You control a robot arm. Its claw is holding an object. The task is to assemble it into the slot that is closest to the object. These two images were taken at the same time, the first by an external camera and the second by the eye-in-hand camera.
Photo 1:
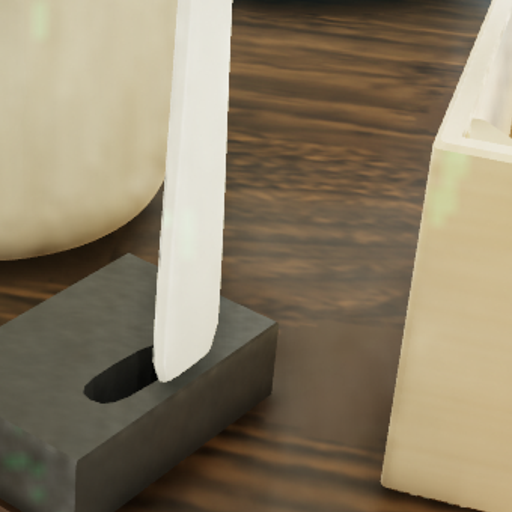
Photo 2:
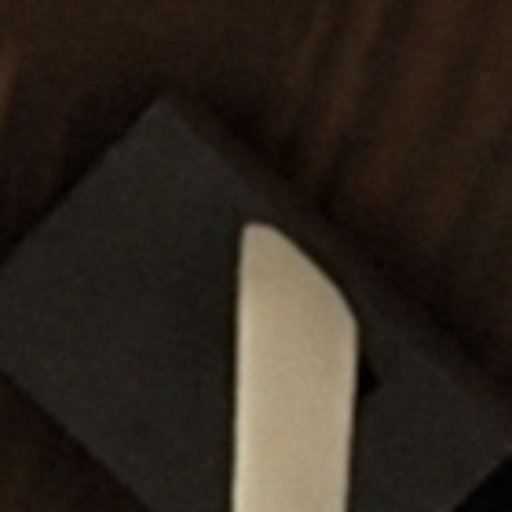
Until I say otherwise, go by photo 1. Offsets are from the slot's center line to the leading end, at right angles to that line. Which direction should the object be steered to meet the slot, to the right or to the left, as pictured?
It should be steered to the left.
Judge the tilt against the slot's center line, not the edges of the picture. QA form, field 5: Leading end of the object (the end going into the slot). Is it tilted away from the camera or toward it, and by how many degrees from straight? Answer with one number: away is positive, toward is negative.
5°
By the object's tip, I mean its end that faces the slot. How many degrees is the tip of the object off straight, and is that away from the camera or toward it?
5°, away from the camera
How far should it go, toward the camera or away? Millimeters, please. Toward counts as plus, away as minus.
+1.1 mm
